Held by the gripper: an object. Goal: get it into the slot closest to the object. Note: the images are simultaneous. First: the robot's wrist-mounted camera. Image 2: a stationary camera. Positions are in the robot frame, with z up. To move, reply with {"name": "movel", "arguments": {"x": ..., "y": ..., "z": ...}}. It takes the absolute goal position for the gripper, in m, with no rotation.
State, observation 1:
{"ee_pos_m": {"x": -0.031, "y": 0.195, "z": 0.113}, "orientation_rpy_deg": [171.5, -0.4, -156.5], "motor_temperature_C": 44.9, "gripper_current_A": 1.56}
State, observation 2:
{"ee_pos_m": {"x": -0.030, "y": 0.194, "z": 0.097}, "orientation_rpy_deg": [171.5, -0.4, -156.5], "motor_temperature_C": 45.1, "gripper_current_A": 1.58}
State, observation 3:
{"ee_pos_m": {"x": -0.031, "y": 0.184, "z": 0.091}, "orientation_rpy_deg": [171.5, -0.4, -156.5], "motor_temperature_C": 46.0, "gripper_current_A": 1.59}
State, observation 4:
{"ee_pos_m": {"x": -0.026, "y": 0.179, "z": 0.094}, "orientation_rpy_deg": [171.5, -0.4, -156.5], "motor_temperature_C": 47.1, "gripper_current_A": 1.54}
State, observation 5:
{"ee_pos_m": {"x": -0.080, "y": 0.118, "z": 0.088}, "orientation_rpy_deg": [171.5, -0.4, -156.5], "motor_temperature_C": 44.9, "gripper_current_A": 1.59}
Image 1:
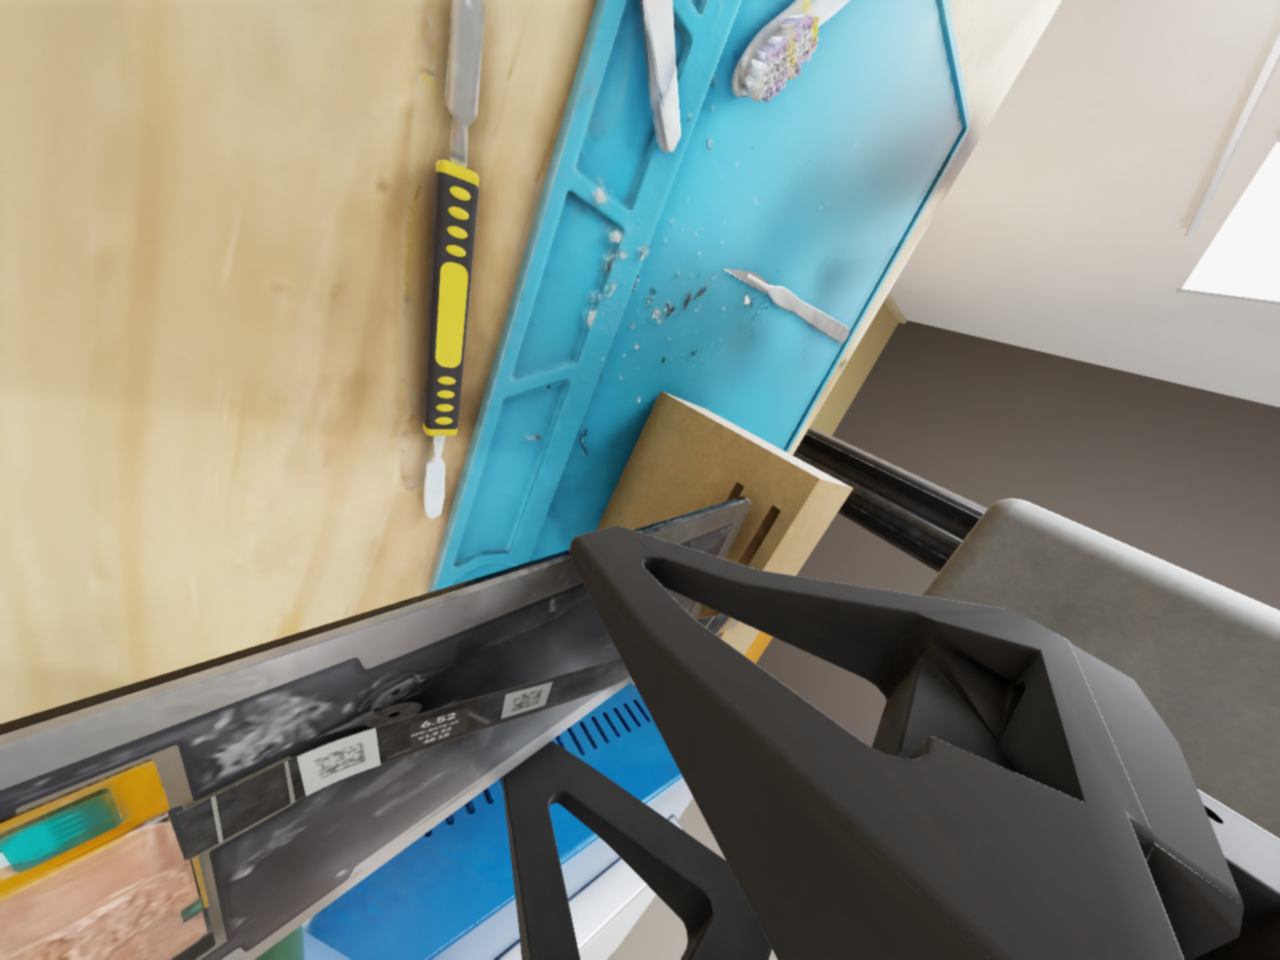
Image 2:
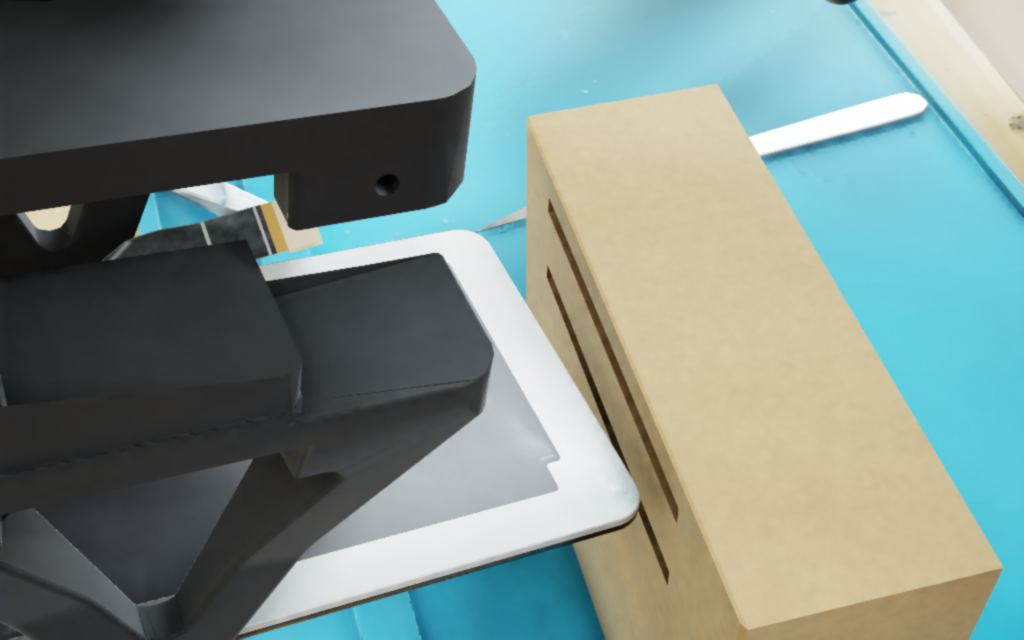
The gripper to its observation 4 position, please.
{"name": "movel", "arguments": {"x": -0.026, "y": 0.179, "z": 0.094}}
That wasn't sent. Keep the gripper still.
{"name": "movel", "arguments": {"x": -0.080, "y": 0.118, "z": 0.088}}
